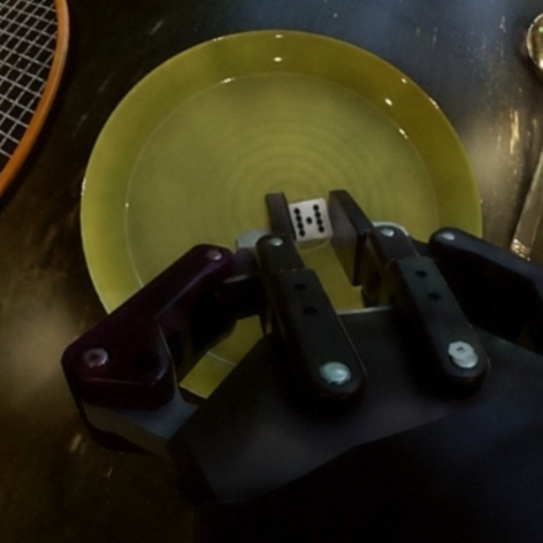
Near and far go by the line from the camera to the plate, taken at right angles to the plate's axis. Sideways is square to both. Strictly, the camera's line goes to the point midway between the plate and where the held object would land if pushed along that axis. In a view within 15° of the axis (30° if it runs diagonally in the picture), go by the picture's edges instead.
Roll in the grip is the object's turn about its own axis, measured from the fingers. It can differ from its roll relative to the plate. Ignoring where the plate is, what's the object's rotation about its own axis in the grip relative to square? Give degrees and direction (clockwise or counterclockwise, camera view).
8.2° counterclockwise
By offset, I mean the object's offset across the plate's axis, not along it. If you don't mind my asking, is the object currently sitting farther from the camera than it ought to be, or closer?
closer
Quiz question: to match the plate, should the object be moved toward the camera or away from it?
Away from it
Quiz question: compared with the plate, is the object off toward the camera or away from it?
Toward it
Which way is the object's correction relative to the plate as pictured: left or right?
Left
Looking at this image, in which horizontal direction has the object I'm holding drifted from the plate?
To the right.
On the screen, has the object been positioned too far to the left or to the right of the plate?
It has been positioned too far to the right.
